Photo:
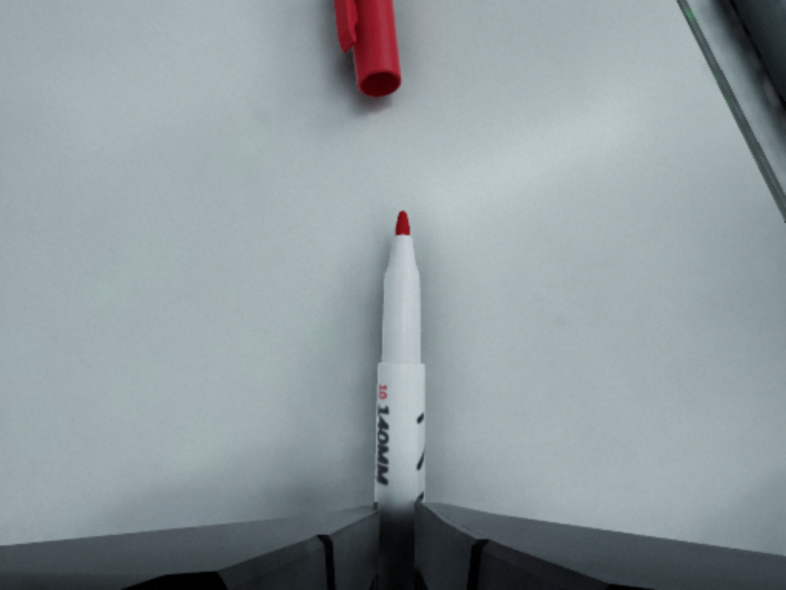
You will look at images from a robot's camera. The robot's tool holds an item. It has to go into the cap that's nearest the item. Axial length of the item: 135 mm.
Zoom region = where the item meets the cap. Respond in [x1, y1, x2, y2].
[240, 0, 630, 390]
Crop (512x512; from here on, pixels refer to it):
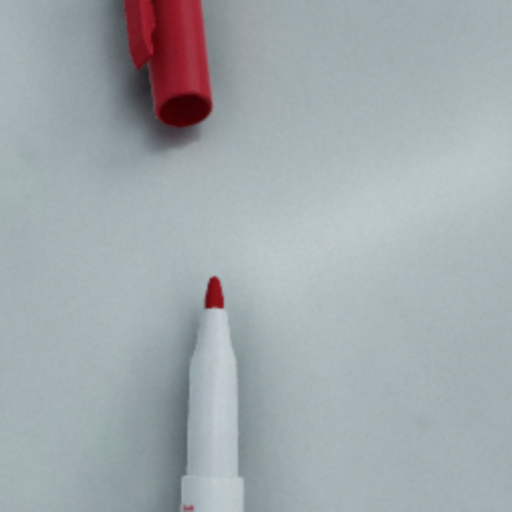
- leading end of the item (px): [214, 276]
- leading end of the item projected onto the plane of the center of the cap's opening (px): [192, 100]
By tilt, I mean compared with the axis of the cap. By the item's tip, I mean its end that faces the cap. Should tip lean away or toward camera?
toward
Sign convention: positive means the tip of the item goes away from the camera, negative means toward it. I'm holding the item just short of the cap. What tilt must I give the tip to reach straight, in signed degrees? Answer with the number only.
-10
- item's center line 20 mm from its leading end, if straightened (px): [228, 387]
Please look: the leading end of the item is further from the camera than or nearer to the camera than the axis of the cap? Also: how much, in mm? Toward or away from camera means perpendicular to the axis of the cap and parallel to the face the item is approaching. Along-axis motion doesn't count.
nearer, 2.7 mm
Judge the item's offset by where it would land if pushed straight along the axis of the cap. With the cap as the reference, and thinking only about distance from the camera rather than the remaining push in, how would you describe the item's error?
Closer to the camera than the target
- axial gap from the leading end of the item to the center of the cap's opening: 31.9 mm
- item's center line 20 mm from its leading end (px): [213, 386]
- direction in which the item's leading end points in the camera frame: [0.01, -0.98, 0.18]
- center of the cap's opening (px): [184, 111]
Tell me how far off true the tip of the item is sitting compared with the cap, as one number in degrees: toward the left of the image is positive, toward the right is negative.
-7°
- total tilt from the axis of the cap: 13°
